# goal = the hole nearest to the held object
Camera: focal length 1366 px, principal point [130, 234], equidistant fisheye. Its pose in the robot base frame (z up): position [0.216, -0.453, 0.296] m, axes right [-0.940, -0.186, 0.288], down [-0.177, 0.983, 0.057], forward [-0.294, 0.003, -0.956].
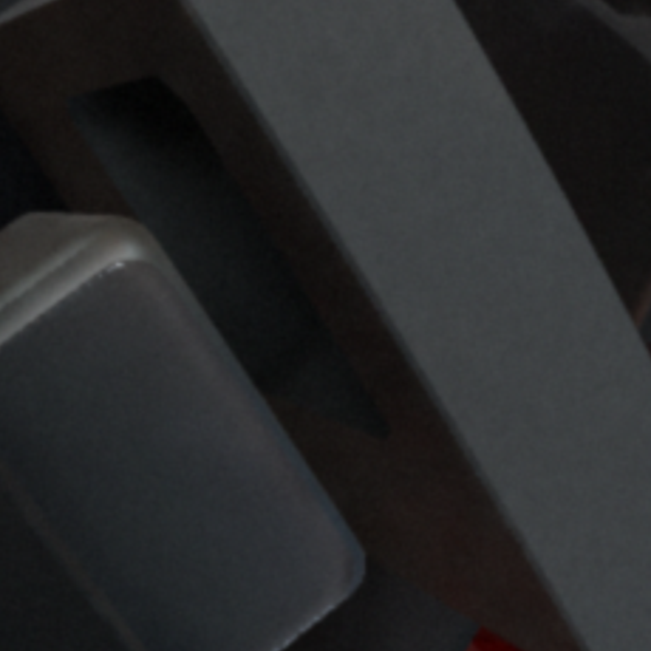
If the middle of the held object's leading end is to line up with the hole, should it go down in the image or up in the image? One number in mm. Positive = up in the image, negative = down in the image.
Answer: +10.9
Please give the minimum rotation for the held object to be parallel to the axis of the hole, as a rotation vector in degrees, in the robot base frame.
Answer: [0, 0, 0]
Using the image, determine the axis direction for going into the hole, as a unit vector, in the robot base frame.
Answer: [-0.69, -0.72, 0.00]
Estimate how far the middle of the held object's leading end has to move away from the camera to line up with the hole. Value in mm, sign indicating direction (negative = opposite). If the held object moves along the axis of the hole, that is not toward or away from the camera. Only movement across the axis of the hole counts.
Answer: +11.8
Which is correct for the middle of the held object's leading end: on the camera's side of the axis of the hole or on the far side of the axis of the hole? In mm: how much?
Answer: camera's side, 11.8 mm
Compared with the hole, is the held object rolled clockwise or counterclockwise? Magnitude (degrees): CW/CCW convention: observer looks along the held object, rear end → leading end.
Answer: counterclockwise, 1°
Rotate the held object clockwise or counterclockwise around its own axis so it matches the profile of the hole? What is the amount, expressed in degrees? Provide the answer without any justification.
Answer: clockwise, 1°
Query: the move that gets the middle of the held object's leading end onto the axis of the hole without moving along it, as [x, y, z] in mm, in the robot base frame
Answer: [4.9, -4.8, -14.5]
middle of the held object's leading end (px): [200, 375]
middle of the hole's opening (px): [216, 257]
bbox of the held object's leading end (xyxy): [36, 198, 395, 582]
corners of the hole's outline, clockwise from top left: [53, 93], [167, 74], [412, 457], [251, 386]
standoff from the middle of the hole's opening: 13.9 mm
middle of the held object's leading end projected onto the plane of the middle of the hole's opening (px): [284, 309]
